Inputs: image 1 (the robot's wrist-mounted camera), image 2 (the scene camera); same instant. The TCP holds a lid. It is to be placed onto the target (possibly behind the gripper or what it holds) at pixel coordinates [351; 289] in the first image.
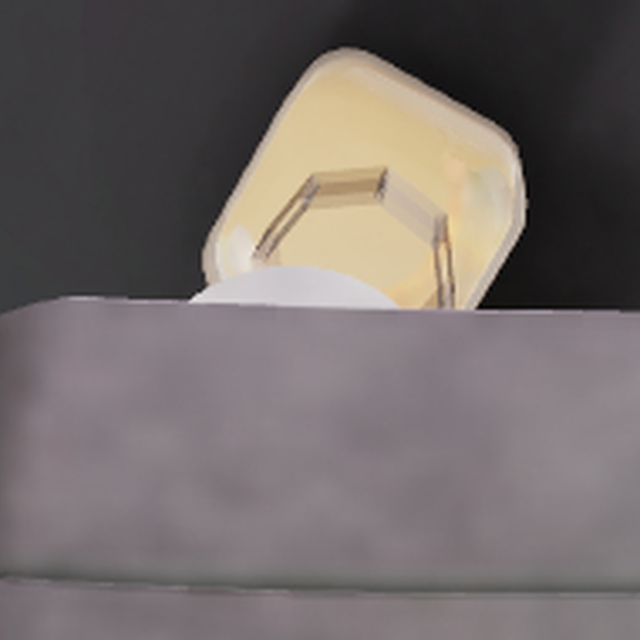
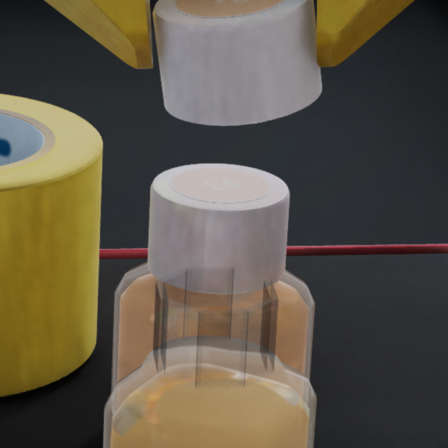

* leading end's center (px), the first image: [289, 417]
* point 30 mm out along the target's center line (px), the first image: [329, 371]
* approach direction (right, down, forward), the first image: [0.04, -0.10, 0.99]
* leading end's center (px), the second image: [243, 97]
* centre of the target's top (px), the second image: [216, 289]
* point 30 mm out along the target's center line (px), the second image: [225, 135]
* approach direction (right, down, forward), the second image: [-0.06, 0.94, 0.34]
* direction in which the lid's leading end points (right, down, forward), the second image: [0.09, 0.92, 0.38]
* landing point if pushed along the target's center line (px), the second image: [233, 284]
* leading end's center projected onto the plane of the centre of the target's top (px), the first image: [323, 310]
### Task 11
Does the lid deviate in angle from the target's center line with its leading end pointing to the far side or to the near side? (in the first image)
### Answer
far side
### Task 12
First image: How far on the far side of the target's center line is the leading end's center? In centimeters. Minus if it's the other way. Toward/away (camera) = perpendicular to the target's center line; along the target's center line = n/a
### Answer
+0.3
